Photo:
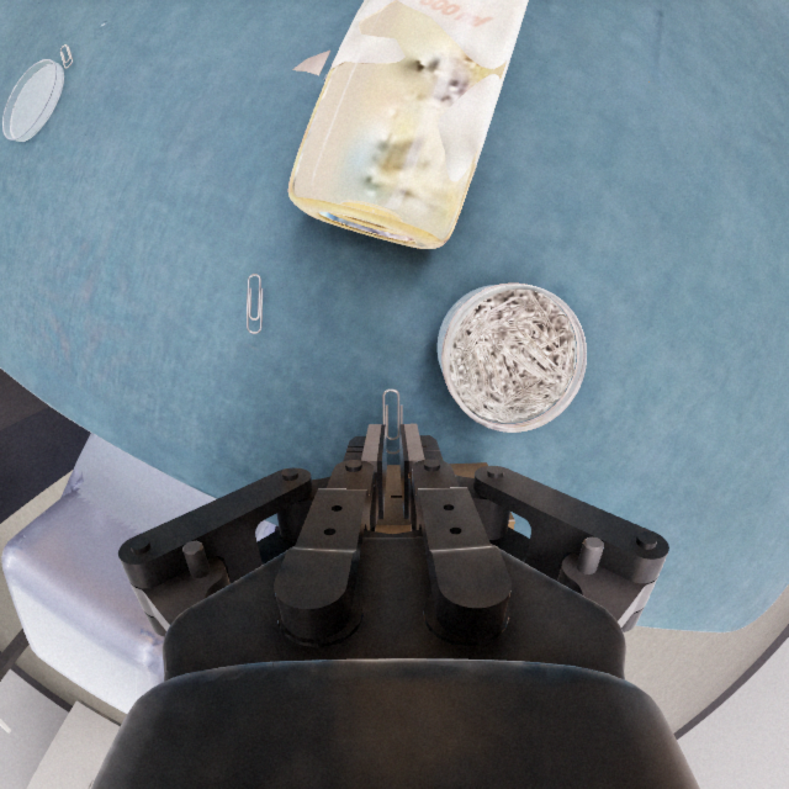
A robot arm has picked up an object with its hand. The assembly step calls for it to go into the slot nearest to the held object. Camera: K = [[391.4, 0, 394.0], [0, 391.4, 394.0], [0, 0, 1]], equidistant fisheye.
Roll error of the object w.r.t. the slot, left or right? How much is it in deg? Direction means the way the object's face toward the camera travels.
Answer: Unclear from this view: somewhere between 15° left and 16° right. A closer look or another angle would help.

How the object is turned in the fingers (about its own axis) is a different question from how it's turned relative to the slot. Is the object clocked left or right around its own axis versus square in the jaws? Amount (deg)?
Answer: Can't tell exactly from this view: probably between 19° left and 12° right. A closer look or another angle would help.

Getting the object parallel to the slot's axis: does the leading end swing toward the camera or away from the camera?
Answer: toward

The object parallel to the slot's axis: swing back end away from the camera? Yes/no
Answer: yes

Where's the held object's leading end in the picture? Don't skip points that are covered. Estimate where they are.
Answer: [393, 453]

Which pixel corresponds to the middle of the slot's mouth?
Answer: [399, 496]

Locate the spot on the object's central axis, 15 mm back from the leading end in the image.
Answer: [392, 420]

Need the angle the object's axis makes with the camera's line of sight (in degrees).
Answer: 61°

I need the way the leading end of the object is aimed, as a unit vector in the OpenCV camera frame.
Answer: [0.01, 0.94, 0.35]

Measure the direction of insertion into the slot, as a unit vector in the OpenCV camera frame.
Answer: [0.01, 0.96, 0.28]

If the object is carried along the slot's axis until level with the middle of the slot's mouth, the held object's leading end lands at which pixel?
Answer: [393, 496]

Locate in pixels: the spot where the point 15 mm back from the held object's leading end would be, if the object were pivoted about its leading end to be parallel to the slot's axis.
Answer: [392, 419]
